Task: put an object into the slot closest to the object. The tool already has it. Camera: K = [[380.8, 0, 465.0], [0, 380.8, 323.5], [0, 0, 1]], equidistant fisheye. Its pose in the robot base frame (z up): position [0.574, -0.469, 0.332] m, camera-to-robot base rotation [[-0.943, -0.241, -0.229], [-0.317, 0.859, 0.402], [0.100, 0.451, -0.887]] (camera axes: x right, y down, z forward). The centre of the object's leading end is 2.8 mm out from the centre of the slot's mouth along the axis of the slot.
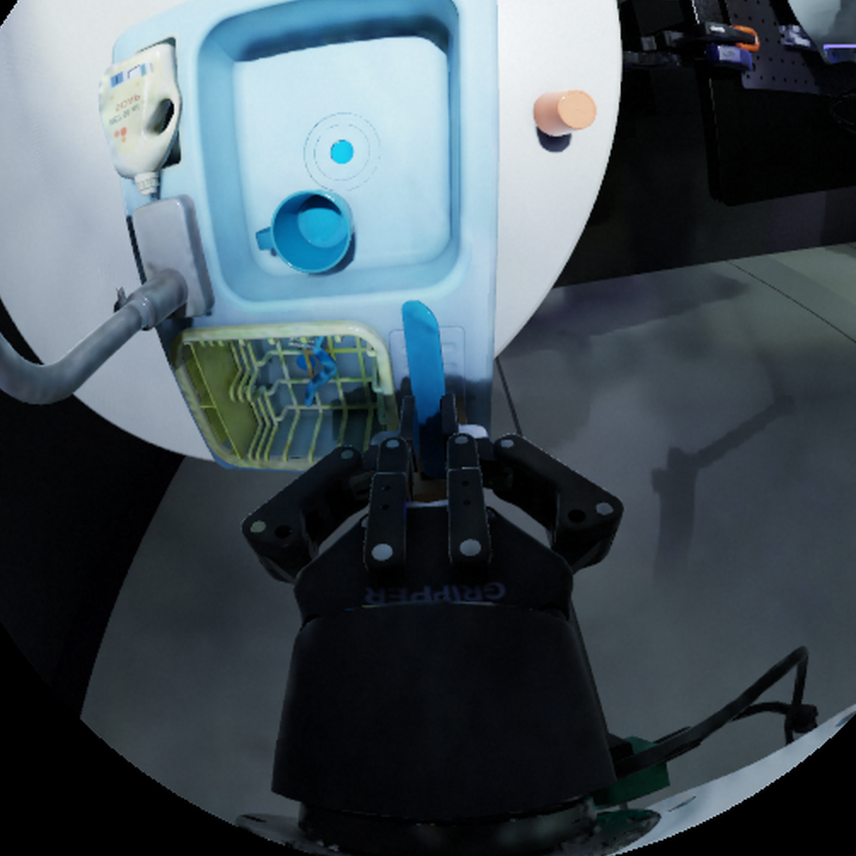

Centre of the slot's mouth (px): x=436, y=475
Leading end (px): x=436, y=477
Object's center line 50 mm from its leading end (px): x=427, y=403
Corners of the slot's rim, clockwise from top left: x=419, y=472, x=452, y=469, x=453, y=478, x=419, y=480
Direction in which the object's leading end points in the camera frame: [0.06, 0.95, 0.30]
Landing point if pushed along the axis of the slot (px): x=437, y=480
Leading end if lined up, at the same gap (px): x=435, y=472
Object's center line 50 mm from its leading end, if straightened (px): x=427, y=412

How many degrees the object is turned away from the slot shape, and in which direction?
16.9° clockwise

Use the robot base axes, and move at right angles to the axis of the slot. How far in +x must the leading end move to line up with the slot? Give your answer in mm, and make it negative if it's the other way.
0.3

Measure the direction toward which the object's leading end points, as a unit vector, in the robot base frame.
[-0.36, 0.92, 0.16]

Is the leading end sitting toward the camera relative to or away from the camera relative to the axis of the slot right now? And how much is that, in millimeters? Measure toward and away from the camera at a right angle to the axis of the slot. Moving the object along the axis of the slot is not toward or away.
Toward, 4.0 mm

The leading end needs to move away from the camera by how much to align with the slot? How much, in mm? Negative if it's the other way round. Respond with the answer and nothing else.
4.0

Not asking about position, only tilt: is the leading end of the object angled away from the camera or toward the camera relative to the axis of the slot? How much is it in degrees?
Toward, 9.4°

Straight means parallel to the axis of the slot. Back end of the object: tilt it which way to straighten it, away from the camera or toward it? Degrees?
Toward the camera, 9.4°

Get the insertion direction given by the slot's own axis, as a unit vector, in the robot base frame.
[-0.37, 0.93, 0.00]

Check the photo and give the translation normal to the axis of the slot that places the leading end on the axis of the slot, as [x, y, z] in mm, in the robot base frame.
[0.3, 0.1, -4.0]
